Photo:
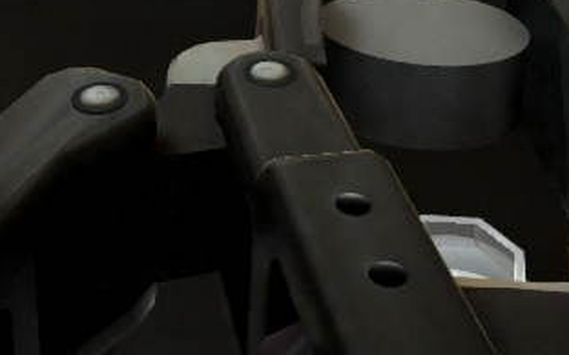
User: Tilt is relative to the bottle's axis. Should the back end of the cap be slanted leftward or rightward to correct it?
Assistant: It should be slanted leftward.

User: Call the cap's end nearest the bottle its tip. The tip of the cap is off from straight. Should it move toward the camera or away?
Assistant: away

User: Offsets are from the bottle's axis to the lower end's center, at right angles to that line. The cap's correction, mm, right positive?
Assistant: 4.4 mm

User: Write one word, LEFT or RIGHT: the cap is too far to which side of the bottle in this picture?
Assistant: LEFT
